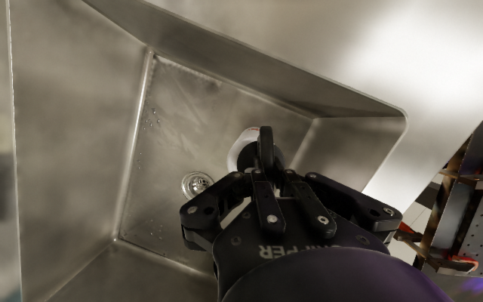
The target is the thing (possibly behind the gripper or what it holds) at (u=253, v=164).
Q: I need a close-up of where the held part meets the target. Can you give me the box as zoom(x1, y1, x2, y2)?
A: zoom(220, 100, 330, 210)
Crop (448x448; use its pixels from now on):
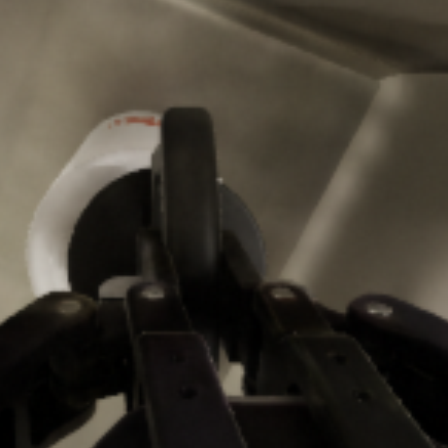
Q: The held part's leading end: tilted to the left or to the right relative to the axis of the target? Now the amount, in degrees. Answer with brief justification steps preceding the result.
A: Leading end at (158, 261)
50 mm back along its center line: (182, 268)
If it were straight, that would be at (163, 317)
The difference has a component of 20.7 px to the right
At about 3.49 px/mm, that's 20.7 / 3.49 = 5.9 mm
Its back end leans asin(5.9 / 50) = 7° that way, so its leading end points to the left
=> 7° left
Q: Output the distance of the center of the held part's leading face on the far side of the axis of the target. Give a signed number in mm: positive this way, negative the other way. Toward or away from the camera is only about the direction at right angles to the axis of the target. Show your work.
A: Leading end at (158, 261), target at (136, 263)
Gap along the axis ≈ 11.5 mm
Pushed straight on, it lands at (157, 251)
Its miss has a component of 11.5 px nearer to the camera
Scale that way ≈ 2.39 px/mm
Offset = 11.5 / 2.39 = 4.8 mm
=> -4.8
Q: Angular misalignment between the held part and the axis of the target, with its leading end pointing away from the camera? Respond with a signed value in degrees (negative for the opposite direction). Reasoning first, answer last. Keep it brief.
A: Leading end at (158, 261)
50 mm back along its center line: (182, 268)
If it were straight, that would be at (163, 317)
The difference has a component of 45.8 px nearer to the camera
At about 3.21 px/mm, that's 45.8 / 3.21 = 14.3 mm
Its back end leans asin(14.3 / 50) = 17° that way, so its leading end points further from the camera
=> 17
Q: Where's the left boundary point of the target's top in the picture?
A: (30, 265)
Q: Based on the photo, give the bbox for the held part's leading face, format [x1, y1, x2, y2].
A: [66, 170, 250, 353]
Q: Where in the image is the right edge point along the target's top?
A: (247, 261)
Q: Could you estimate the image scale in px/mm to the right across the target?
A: 2.5
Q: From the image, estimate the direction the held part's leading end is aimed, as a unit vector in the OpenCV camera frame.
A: [-0.02, 0.05, 1.00]
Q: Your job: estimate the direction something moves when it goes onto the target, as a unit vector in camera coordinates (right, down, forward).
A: [0.09, -0.24, 0.97]
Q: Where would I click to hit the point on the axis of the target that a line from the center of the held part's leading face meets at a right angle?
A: (136, 273)
